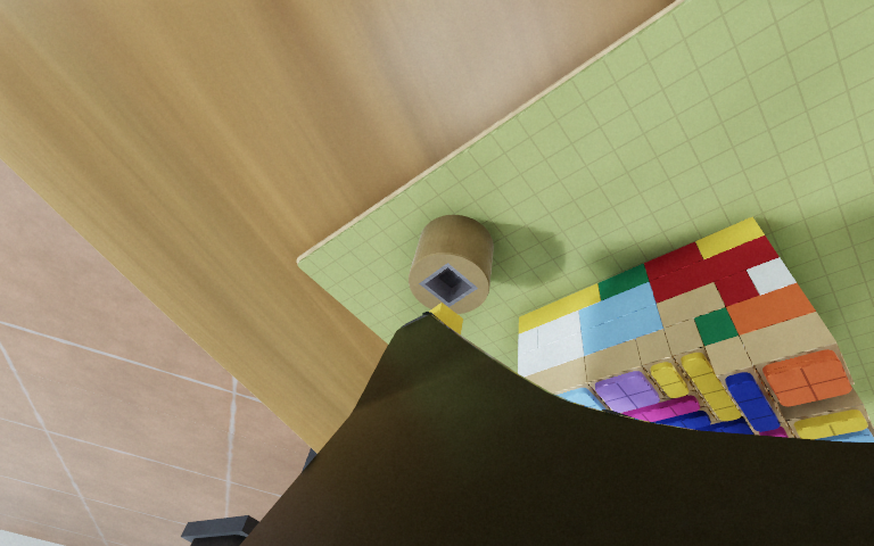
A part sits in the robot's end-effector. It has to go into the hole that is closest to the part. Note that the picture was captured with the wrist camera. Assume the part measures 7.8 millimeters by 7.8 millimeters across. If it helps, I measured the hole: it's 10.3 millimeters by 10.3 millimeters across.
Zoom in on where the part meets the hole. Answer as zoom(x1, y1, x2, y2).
zoom(360, 170, 520, 330)
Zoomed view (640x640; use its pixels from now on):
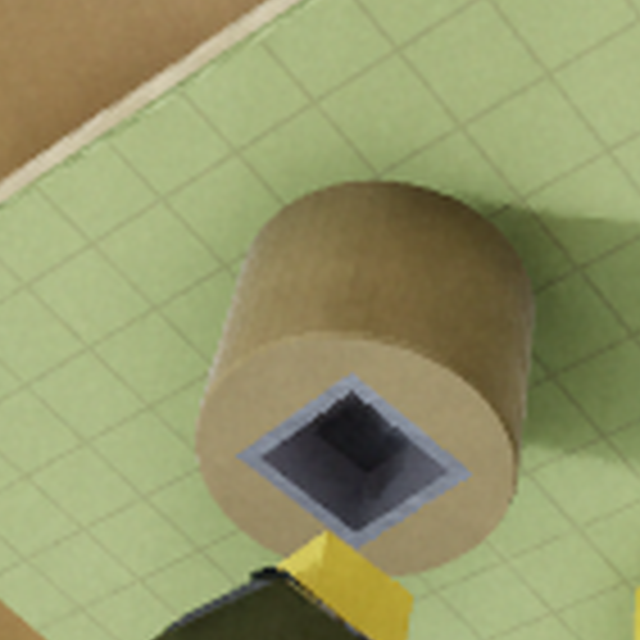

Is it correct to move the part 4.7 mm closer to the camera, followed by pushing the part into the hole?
Not yet. That move goes the wrong way. Shift the part 4.7 mm farther from the camera. Then push it straight in.

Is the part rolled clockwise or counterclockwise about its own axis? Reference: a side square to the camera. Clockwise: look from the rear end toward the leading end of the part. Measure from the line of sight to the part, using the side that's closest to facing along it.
Clockwise
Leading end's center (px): (331, 589)
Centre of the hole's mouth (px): (354, 464)
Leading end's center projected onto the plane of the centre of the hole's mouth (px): (365, 419)
